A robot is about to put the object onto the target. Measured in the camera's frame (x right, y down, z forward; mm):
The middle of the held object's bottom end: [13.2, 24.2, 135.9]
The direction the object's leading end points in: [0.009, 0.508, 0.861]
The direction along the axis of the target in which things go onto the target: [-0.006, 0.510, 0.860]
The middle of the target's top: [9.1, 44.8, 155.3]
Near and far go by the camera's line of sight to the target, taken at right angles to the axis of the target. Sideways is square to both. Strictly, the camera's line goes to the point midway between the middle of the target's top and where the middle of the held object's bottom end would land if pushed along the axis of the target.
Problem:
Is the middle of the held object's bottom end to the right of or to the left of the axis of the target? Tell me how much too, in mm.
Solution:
2 mm right

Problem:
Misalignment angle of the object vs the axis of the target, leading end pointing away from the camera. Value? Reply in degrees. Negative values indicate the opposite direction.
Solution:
0

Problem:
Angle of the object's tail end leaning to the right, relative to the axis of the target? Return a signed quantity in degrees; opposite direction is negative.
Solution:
-1

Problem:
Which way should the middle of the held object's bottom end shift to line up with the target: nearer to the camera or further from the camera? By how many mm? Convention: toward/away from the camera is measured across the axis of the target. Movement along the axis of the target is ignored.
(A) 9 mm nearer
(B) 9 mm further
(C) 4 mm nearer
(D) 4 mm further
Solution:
A
